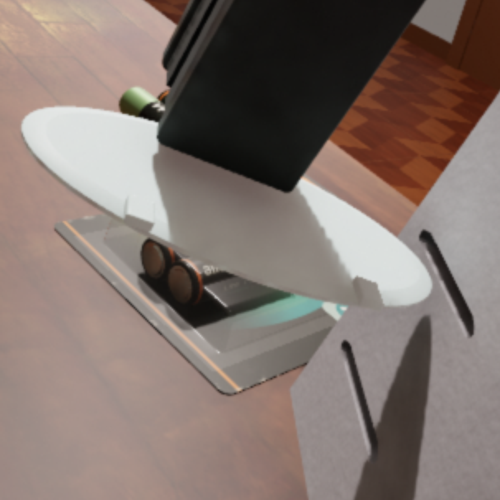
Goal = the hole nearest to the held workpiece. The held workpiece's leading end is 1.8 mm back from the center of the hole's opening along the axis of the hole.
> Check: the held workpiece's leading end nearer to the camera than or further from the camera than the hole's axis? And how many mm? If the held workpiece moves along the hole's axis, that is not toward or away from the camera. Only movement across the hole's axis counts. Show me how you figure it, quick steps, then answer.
Leading end at [428, 276], hole at [445, 277]
Gap along the axis ≈ 1.8 mm
Pushed straight in, it lands at [436, 280]
Its miss has a component of 6.8 px further from the camera
Scale that way ≈ 3.05 px/mm
Offset = 6.8 / 3.05 = 2.2 mm
Answer: Further, 2.2 mm
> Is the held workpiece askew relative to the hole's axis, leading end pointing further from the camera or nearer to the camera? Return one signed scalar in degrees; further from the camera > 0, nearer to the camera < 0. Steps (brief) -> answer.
If it were straight, the held workpiece would be seen about 60° from end-on
It's seen about 61° from end-on
Its back end leans 61 - 60 = 1° further from the camera, so its leading end points nearer to the camera
Answer: -1
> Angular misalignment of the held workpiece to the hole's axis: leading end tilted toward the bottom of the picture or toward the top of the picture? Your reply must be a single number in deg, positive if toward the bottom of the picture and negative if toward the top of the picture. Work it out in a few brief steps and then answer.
Leading end at [428, 276]
50 mm back along its center line: [149, 171]
If it were straight, that would be at [158, 153]
The difference has a component of 20.6 px toward the bottom of the picture
At about 6.83 px/mm, that's 20.6 / 6.83 = 3.0 mm
Its back end leans asin(3.0 / 50) = 3° that way, so its leading end points toward the top of the picture
Answer: -3
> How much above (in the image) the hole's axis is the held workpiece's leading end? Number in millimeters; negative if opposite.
-0.9
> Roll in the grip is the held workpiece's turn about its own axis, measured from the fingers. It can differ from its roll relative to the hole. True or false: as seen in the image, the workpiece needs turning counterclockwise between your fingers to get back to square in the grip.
False
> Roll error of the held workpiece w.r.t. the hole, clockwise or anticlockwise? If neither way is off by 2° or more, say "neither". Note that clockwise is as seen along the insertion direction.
neither
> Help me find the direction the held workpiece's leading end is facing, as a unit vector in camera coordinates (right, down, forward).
[0.85, 0.37, 0.38]
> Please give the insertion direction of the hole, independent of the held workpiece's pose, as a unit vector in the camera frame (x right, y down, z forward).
[0.82, 0.42, 0.39]
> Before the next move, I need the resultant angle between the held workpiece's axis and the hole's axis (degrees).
4°
